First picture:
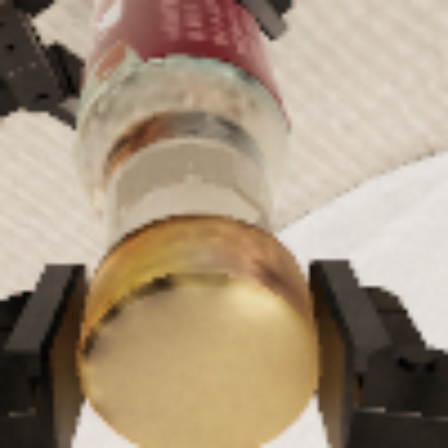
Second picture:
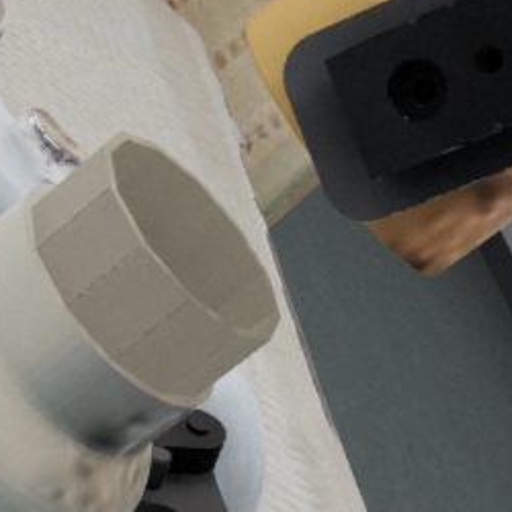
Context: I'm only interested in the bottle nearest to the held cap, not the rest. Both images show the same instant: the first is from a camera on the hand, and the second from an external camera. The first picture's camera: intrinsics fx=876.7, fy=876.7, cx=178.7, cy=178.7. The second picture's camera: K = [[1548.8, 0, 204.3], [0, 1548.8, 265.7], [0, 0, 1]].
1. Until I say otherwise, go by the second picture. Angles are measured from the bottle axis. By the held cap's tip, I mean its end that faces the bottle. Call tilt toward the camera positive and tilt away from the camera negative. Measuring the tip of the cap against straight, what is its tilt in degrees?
+3.3°
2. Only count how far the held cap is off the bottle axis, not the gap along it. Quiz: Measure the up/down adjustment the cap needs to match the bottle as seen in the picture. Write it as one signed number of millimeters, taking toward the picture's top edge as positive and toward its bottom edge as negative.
+3.2 mm
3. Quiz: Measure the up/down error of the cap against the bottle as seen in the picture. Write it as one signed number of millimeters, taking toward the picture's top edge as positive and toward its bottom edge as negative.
-3.2 mm
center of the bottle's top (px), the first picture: (190, 247)
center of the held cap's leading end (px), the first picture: (198, 306)
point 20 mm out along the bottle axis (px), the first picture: (196, 309)
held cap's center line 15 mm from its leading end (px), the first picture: (198, 362)
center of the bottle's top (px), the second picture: (195, 234)
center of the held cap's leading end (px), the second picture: (342, 147)
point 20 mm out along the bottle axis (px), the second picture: (308, 143)
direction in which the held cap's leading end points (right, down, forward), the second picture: [-0.77, 0.57, 0.29]
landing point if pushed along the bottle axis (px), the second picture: (209, 254)
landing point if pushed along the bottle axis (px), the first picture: (191, 234)
